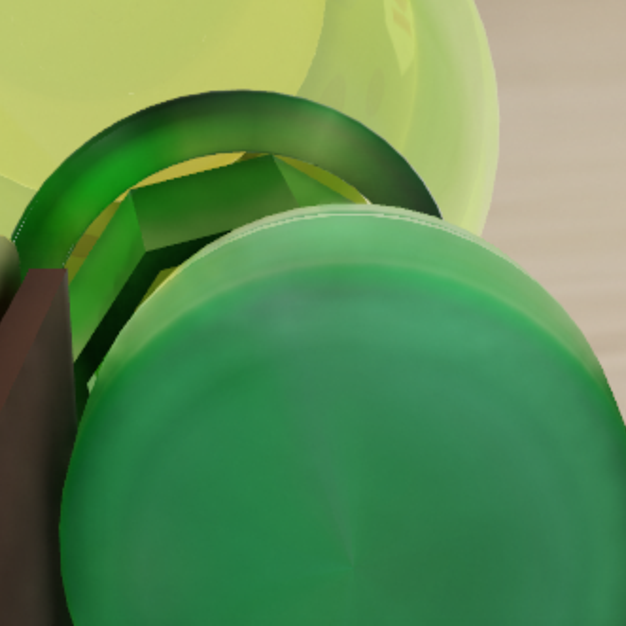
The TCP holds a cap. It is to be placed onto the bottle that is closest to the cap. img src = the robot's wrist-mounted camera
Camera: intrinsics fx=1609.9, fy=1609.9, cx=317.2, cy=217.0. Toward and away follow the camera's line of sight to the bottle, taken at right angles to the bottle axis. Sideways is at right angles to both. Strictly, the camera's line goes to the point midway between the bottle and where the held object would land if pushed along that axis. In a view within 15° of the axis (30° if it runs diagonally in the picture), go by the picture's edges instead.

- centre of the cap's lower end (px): (349, 447)
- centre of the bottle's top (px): (265, 401)
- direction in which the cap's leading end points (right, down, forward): [0.01, -0.24, 0.97]
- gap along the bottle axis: 7.1 mm
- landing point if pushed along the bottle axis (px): (325, 394)
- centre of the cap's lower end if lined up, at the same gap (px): (285, 455)

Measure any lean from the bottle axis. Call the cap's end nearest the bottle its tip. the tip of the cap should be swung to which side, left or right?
left

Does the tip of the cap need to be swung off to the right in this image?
No.

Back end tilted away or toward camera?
toward

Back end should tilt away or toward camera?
away
